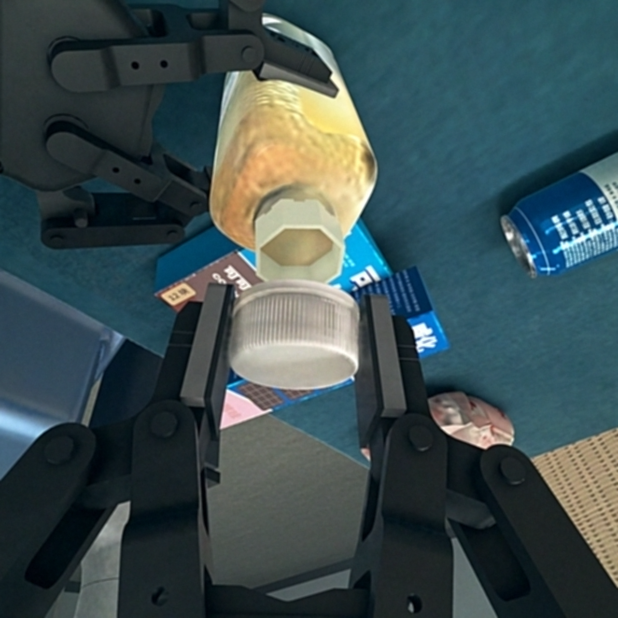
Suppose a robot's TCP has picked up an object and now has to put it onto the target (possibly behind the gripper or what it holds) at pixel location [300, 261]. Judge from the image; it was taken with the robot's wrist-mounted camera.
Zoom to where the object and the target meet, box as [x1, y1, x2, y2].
[160, 140, 400, 380]
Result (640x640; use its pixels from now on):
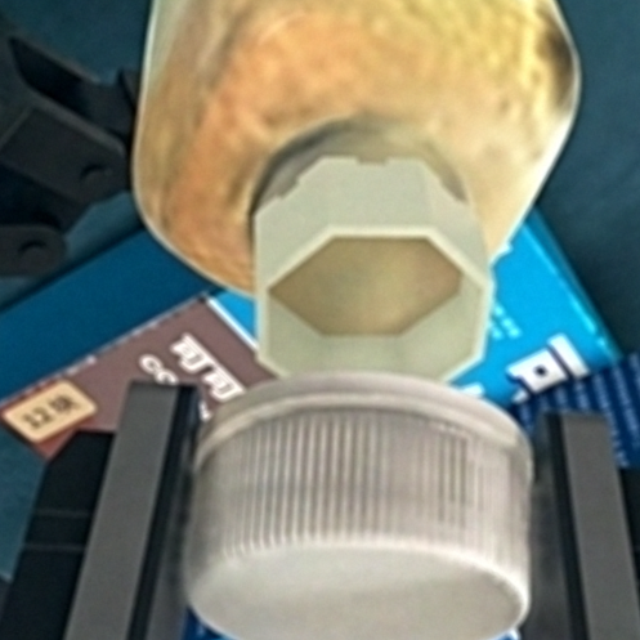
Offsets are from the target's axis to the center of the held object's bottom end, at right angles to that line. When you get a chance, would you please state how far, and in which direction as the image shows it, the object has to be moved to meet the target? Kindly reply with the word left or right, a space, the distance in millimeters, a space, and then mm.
right 3.2 mm
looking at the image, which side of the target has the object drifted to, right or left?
left
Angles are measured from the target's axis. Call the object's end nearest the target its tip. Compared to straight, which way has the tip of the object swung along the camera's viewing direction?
Toward the camera
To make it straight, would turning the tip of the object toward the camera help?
No
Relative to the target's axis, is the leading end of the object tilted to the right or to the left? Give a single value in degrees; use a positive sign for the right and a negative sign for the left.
8
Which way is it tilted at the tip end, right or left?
right
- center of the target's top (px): (375, 323)
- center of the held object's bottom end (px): (363, 460)
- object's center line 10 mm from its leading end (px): (360, 543)
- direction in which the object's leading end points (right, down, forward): [0.02, -0.87, 0.49]
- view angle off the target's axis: 40 degrees
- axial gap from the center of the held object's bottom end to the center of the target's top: 23.1 mm
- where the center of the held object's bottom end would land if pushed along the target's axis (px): (349, 325)
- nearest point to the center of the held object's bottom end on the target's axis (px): (392, 457)
